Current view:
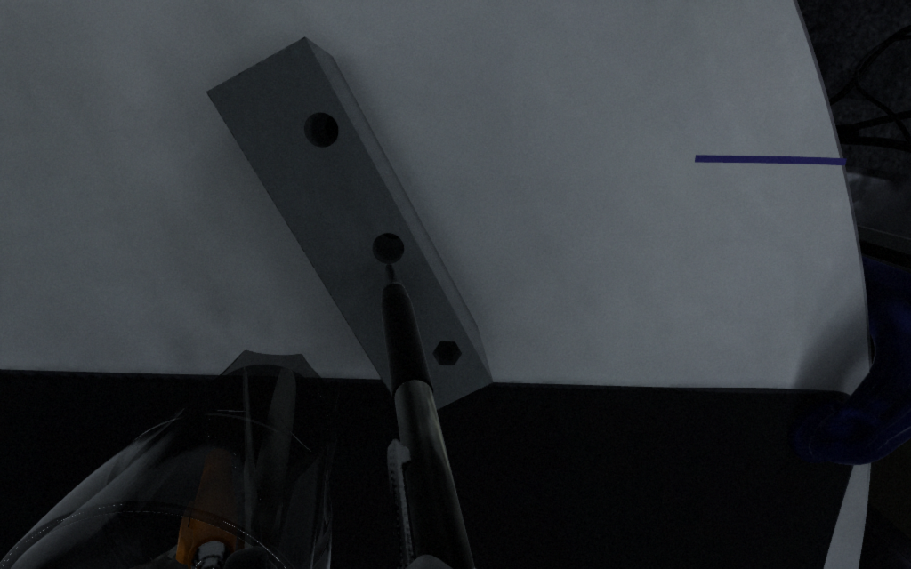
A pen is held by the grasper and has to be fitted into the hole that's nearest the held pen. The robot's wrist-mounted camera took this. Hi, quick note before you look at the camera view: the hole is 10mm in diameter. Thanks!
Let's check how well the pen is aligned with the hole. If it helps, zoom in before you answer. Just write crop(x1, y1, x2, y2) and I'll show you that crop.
crop(310, 200, 430, 320)
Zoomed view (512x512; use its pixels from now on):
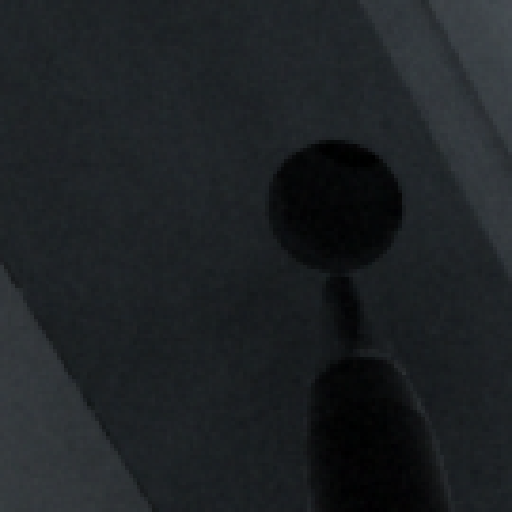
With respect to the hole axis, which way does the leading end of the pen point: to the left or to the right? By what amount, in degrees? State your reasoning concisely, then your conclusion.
Leading end at (338, 286)
30 mm back along its center line: (374, 474)
If it were straight, that would be at (313, 409)
The difference has a component of 58.0 px to the right
At about 16.25 px/mm, that's 58.0 / 16.25 = 3.6 mm
Its back end leans asin(3.6 / 30) = 7° that way, so its leading end points to the left
Answer: 7° left
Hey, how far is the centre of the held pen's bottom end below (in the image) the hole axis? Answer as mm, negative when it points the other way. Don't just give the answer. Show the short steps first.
Leading end at (338, 286), hole at (335, 207)
Gap along the axis ≈ 3.9 mm
Pushed straight in, it lands at (340, 274)
Its miss has a component of 66.6 px toward the bottom of the picture
Scale that way ≈ 13.08 px/mm
Offset = 66.6 / 13.08 = 5.1 mm
Answer: 5.1
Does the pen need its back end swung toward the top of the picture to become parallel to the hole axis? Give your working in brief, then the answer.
Leading end at (338, 286)
30 mm back along its center line: (374, 474)
If it were straight, that would be at (313, 409)
The difference has a component of 68.9 px toward the bottom of the picture
At about 15.38 px/mm, that's 68.9 / 15.38 = 4.5 mm
Its back end leans asin(4.5 / 30) = 9° that way, so its leading end points toward the top of the picture
Answer: yes
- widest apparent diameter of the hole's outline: 136 px
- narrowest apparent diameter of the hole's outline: 131 px
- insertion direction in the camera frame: [-0.06, -0.28, 0.96]
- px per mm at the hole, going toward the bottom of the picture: 13.2
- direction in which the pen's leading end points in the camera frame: [-0.18, -0.42, 0.89]
